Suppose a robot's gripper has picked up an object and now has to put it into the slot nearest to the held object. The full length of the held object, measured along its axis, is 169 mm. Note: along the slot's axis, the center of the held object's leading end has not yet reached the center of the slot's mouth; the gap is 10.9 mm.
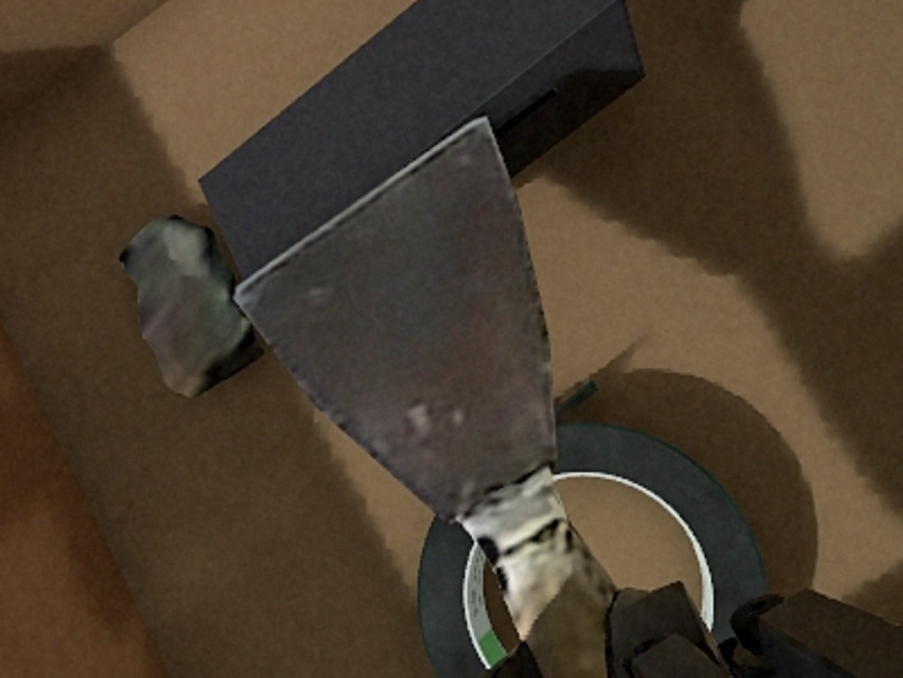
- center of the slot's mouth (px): (435, 180)
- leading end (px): (351, 204)
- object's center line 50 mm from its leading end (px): (449, 381)
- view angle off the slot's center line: 49.6 degrees
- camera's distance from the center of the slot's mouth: 20.8 cm
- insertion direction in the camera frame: [-0.47, -0.78, 0.42]
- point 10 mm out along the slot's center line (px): (452, 205)
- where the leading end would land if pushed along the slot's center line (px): (334, 174)
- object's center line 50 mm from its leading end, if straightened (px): (445, 366)
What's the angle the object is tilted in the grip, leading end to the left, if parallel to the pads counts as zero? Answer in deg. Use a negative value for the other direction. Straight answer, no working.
1.7
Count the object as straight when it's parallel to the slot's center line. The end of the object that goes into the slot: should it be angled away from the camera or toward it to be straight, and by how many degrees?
Away from the camera, 8.7°
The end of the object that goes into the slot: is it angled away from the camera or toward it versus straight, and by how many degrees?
Toward the camera, 8.7°
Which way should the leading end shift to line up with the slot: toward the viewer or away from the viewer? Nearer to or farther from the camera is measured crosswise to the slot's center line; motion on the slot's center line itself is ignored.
away
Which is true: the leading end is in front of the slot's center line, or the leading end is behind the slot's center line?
in front
